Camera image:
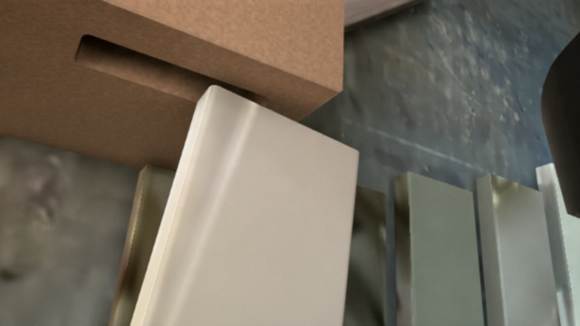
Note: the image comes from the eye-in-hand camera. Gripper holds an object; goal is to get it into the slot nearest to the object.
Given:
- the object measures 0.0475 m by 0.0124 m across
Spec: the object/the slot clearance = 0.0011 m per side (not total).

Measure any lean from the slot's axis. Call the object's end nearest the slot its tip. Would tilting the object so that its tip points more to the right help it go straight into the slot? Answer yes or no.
no
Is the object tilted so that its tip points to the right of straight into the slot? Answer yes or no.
yes
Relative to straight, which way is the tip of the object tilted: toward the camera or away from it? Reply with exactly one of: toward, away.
away
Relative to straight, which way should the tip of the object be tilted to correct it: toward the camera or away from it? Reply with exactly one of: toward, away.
toward
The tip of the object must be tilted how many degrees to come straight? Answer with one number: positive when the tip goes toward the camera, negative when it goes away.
+5.6°
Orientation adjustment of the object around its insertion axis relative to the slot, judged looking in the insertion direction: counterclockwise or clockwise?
clockwise
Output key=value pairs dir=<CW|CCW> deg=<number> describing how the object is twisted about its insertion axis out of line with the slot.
dir=CCW deg=1.6
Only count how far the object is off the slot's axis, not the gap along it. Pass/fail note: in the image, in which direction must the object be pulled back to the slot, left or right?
Left
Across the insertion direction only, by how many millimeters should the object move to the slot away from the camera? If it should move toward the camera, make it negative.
-9.0 mm
